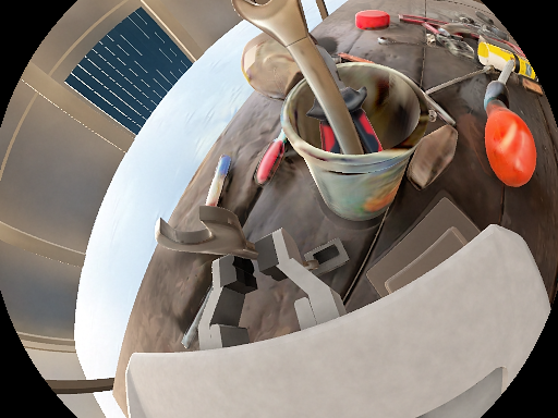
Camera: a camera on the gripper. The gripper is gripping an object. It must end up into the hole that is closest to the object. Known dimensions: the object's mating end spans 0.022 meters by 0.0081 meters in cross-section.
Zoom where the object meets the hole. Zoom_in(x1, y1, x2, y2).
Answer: zoom_in(230, 230, 340, 340)
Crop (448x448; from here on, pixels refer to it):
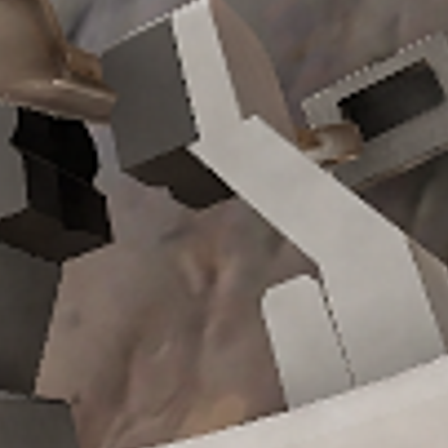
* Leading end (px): (329, 150)
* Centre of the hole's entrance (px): (391, 101)
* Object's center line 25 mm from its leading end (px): (304, 144)

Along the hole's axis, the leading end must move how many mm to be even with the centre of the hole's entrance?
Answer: Can't tell exactly when looking along the axis: about 0 to 16 mm. A side view would settle it.
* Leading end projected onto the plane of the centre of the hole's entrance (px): (330, 151)

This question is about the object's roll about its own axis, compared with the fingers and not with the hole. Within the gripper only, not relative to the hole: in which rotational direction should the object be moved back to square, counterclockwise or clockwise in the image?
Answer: Counterclockwise

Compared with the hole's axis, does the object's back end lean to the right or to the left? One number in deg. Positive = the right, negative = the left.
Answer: 0.1

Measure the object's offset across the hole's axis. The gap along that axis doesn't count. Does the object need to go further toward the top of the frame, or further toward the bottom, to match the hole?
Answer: Further toward the top
